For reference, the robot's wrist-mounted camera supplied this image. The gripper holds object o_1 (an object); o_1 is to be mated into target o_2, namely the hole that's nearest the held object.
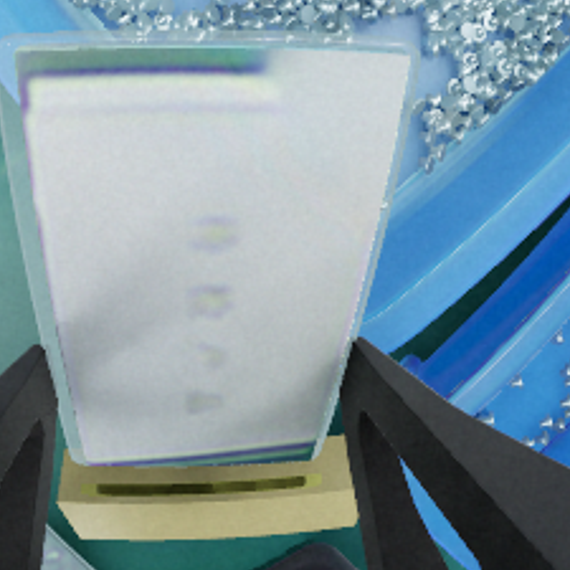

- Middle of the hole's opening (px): (200, 488)
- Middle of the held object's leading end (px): (195, 463)
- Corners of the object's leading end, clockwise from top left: (74, 457), (314, 453), (316, 462), (73, 466)
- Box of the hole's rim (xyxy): [96, 475, 306, 495]
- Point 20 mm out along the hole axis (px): (195, 456)
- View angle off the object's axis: 31°
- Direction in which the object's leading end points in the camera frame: [-0.01, 0.85, 0.53]
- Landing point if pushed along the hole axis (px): (202, 509)
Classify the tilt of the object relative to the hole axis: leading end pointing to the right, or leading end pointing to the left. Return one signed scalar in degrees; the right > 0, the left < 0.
-5
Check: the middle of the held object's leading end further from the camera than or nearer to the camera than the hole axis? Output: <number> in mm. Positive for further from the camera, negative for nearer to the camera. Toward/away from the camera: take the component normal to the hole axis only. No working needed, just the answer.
-6.7
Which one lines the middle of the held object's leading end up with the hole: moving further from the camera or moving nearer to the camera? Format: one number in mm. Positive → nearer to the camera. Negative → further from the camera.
-6.7
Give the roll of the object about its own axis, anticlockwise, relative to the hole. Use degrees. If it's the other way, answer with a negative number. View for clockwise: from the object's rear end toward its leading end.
1
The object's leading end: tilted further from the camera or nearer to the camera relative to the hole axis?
Nearer
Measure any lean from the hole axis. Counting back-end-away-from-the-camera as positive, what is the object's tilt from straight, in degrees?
2 degrees
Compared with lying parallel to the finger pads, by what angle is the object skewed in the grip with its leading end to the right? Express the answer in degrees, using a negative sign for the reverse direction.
-1
